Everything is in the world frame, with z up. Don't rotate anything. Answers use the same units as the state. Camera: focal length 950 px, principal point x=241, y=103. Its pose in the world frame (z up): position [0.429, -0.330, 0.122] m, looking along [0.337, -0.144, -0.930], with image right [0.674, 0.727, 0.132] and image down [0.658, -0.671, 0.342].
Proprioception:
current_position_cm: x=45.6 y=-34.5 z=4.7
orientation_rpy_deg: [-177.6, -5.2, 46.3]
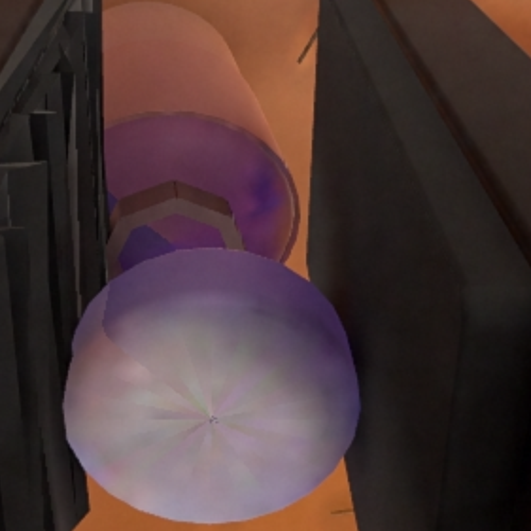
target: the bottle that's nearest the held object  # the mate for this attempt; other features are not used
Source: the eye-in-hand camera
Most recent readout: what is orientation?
[-177.6, -5.2, 46.3]
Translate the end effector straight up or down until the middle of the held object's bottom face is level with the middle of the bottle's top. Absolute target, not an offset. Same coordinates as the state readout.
x=45.6 y=-34.5 z=2.6
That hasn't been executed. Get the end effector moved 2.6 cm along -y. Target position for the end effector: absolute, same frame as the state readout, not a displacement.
x=45.6 y=-37.1 z=4.7
